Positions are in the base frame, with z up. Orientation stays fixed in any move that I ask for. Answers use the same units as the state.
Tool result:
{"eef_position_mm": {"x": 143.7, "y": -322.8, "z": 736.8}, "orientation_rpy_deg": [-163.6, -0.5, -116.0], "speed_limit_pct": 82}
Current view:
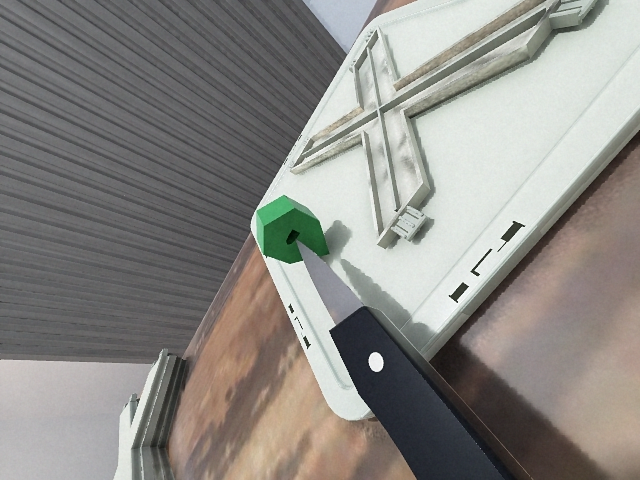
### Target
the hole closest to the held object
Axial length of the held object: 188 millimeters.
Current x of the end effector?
143.7
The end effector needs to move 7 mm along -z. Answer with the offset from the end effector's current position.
{"x": 0.0, "y": 0.0, "z": -7.0}
